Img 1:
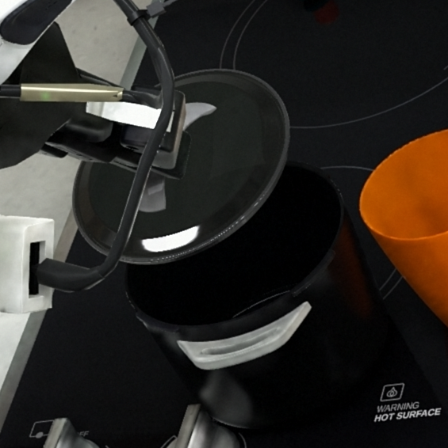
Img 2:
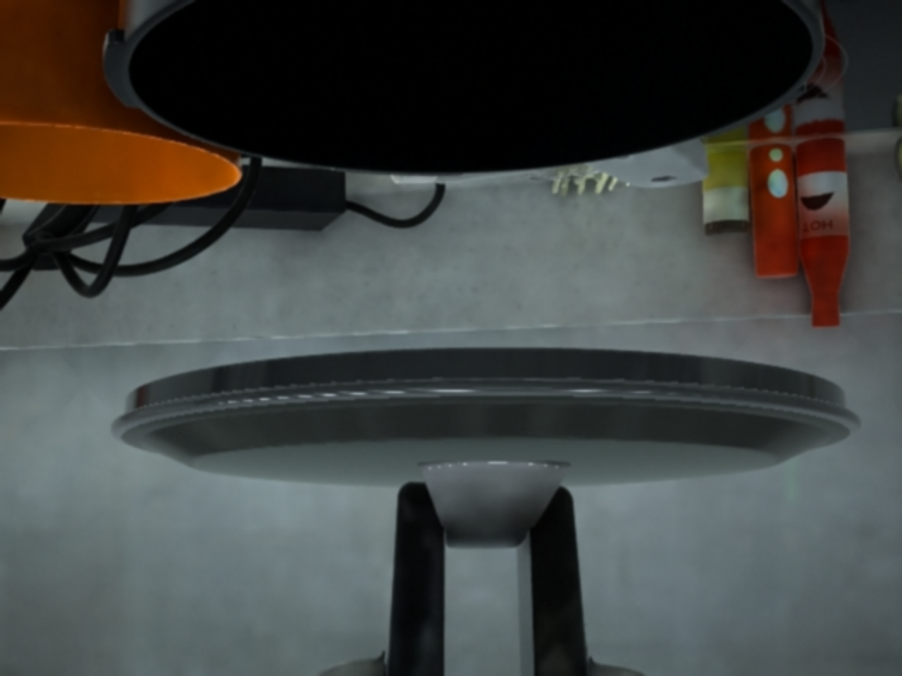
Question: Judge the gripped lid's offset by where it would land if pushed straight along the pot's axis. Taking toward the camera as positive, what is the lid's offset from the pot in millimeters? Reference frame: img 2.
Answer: 6 mm
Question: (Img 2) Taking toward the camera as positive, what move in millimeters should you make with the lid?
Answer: -6 mm
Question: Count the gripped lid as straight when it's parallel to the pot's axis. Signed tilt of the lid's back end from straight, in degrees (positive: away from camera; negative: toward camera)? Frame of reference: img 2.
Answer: -10.0°
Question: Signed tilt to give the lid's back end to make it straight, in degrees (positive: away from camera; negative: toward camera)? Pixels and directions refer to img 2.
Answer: +10.0°
